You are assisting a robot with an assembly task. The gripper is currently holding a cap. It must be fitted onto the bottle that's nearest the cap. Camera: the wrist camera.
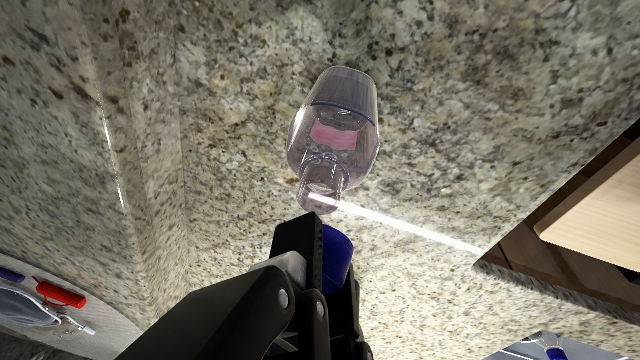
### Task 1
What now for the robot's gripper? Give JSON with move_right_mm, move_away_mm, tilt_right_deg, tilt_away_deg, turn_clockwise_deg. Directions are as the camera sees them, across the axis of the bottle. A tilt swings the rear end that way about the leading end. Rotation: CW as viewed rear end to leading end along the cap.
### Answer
{"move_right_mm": -7.9, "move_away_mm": -4.4, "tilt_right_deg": 8, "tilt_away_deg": -10, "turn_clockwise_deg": 0}
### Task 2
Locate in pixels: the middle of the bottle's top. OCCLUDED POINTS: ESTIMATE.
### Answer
[317, 198]
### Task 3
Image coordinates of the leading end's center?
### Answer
[323, 241]
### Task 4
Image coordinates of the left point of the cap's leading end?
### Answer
[295, 231]
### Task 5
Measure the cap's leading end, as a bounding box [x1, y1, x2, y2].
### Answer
[295, 221, 353, 259]
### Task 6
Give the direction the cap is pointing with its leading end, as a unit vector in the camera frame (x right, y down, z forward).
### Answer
[0.31, -0.67, 0.68]
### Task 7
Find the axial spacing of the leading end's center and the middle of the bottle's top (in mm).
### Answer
25.4
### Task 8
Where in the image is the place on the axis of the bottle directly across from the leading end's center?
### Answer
[309, 232]
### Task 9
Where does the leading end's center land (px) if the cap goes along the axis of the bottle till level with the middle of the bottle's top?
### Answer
[330, 207]
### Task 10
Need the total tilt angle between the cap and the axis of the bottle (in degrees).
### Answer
13
